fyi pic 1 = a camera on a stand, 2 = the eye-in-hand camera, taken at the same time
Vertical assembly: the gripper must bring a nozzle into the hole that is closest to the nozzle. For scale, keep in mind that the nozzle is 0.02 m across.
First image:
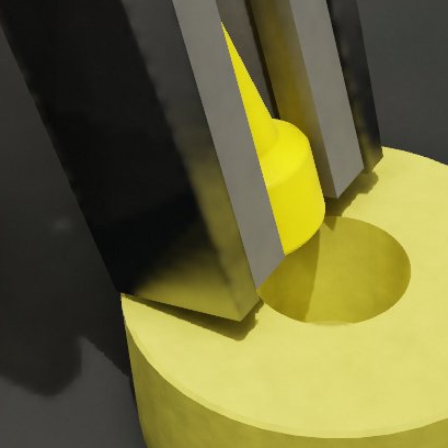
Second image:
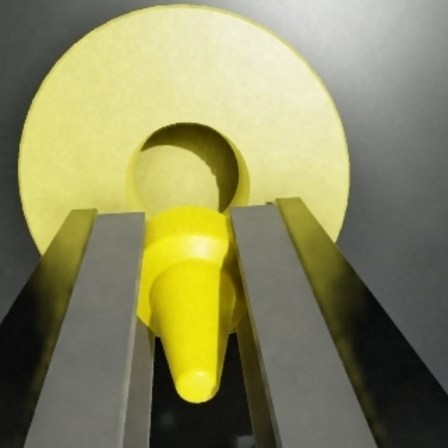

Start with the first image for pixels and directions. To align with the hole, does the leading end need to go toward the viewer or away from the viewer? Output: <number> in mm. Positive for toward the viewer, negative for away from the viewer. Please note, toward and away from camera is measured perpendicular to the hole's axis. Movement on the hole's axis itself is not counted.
6.6

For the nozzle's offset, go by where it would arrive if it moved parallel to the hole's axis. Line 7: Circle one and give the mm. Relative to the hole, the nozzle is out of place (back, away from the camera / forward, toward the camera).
Back, away from the camera, 6.6 mm

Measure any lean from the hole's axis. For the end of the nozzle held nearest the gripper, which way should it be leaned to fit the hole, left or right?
right

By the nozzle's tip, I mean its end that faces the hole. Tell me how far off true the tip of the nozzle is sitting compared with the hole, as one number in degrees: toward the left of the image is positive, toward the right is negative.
-11°

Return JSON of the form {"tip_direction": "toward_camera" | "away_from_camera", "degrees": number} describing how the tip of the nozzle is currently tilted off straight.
{"tip_direction": "toward_camera", "degrees": 7}

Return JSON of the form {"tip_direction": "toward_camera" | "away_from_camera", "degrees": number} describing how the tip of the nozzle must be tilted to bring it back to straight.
{"tip_direction": "away_from_camera", "degrees": 7}

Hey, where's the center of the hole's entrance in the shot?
(329, 268)

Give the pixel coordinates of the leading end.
(254, 225)

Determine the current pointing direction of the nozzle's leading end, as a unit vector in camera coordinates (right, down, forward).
[0.28, 0.84, 0.47]

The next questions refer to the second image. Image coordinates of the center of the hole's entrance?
(188, 187)

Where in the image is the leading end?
(190, 258)

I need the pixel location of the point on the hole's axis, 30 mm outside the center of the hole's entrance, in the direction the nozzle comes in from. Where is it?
(190, 218)

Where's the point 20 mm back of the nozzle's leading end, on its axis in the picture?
(194, 323)

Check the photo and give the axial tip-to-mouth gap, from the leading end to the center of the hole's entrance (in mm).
2.1 mm

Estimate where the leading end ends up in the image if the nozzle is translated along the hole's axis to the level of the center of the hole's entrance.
(190, 255)

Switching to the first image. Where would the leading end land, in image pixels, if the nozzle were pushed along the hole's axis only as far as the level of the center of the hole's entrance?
(254, 237)
